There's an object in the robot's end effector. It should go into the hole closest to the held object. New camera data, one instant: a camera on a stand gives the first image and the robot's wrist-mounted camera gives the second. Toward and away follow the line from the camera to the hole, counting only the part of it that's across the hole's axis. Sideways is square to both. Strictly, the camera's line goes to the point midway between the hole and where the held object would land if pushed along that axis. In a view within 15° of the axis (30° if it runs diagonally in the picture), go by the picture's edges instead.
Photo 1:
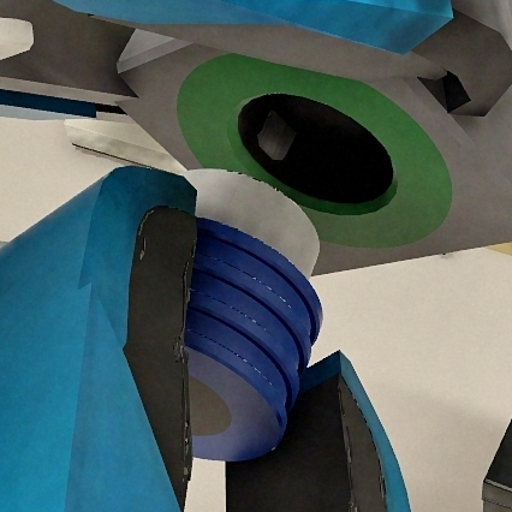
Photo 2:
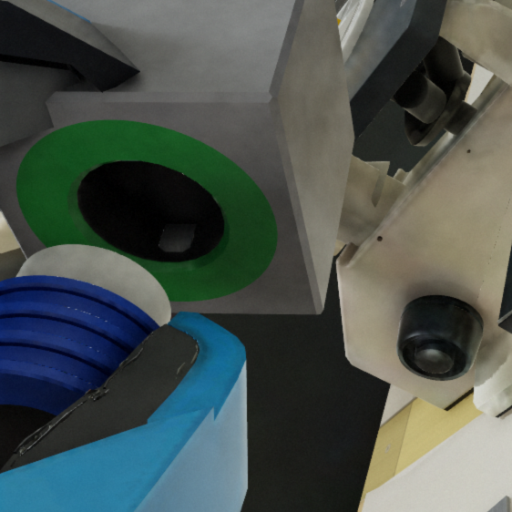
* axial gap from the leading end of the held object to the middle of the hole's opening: 21.3 mm
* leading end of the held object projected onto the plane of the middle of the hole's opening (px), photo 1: (281, 137)
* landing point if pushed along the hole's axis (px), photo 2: (123, 226)
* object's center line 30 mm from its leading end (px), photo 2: (46, 407)
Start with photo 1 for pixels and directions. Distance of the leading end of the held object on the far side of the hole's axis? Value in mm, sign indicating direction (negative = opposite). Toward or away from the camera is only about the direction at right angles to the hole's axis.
-1.4
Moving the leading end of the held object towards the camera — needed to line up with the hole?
no
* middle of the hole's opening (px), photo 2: (148, 218)
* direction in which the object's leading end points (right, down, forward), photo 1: [0.30, -0.77, 0.57]
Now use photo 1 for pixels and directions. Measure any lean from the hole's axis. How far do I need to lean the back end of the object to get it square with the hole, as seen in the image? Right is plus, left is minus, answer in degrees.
-2.9°
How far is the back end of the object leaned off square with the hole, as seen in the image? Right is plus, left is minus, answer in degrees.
2.9°
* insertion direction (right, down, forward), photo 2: [0.03, -0.73, 0.68]
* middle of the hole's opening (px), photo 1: (310, 155)
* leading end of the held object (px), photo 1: (239, 222)
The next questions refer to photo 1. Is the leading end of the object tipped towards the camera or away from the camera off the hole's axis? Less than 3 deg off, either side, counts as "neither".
away
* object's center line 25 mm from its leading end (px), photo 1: (193, 331)
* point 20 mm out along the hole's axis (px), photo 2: (125, 285)
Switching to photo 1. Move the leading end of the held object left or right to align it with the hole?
right
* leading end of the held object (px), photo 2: (96, 297)
